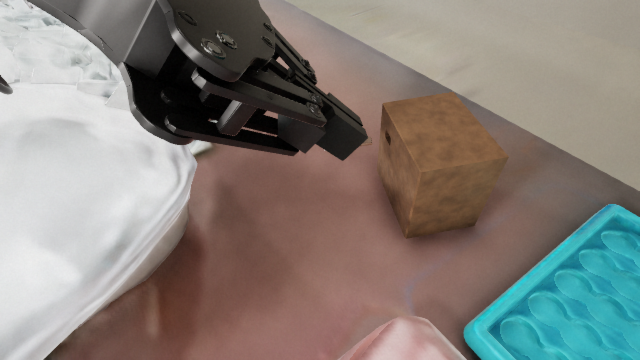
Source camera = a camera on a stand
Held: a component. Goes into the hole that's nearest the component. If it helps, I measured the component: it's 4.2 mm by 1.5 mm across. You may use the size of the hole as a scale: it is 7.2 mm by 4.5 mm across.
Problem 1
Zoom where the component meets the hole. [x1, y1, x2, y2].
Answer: [340, 80, 440, 180]
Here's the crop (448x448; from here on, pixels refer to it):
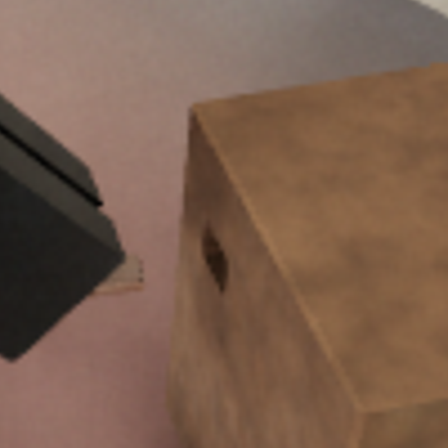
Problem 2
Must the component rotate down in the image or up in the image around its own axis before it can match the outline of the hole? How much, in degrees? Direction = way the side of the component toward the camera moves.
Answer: Hard to tell from this view: somewhere between 40° up and 9° down. A closer look or another angle would help.
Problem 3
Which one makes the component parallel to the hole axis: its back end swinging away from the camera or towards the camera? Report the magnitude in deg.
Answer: towards, 5°
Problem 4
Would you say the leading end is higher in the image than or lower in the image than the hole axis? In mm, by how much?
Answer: lower, 0.1 mm
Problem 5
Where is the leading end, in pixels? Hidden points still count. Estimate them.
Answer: [141, 271]
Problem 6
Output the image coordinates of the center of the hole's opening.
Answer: [214, 258]
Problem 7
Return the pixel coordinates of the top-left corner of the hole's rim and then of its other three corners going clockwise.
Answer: [205, 218], [228, 263], [224, 298], [201, 253]
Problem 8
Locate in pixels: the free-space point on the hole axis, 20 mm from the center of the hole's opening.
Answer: [16, 290]
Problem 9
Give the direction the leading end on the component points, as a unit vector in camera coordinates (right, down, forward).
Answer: [0.99, -0.13, -0.02]
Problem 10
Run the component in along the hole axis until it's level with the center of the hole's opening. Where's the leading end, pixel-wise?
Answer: [216, 258]
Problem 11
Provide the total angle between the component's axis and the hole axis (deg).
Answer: 5°
